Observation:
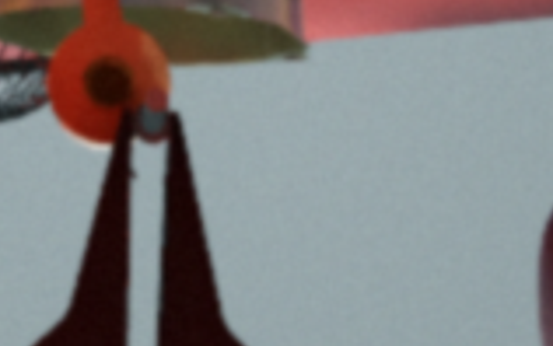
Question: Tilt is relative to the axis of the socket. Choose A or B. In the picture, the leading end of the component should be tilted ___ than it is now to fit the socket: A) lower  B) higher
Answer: B
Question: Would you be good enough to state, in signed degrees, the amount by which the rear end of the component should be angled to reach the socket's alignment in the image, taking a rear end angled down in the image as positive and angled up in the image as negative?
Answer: +6.9°
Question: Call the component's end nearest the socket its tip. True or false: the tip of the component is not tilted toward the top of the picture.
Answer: True
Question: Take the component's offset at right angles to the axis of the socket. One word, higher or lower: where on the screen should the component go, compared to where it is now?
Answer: higher
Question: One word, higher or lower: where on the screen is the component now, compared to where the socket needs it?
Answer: lower
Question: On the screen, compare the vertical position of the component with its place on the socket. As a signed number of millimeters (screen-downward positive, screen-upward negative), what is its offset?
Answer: +6.8 mm
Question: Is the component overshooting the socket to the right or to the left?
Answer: right
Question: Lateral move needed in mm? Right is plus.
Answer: -6.7 mm
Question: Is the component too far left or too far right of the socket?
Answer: right
